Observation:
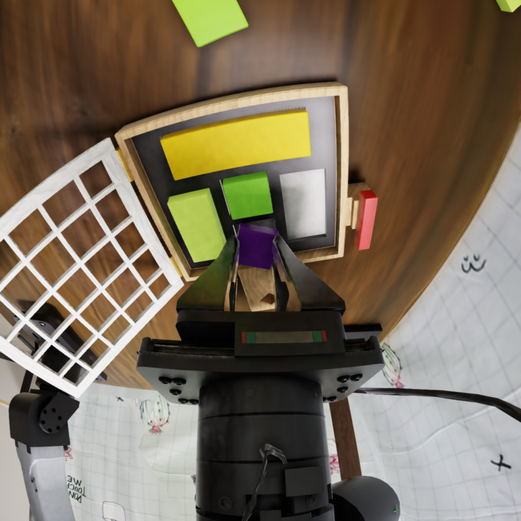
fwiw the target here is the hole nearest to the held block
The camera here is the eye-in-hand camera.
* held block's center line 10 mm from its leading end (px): (255, 249)
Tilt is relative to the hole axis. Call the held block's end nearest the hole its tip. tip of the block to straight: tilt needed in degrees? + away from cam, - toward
-15°
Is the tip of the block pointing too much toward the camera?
No
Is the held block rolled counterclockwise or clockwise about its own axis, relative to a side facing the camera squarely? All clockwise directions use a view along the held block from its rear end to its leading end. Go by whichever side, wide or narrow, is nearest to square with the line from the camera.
clockwise
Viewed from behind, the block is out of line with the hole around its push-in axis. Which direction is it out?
Clockwise
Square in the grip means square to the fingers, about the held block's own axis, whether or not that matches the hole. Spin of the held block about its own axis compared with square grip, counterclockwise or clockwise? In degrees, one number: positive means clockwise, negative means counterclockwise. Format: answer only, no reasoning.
+10
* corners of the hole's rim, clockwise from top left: (232, 225), (274, 217), (279, 248), (241, 254)
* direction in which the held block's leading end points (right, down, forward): [-0.04, -0.51, 0.86]
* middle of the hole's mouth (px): (256, 237)
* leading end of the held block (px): (255, 242)
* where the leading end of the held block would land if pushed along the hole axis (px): (254, 237)
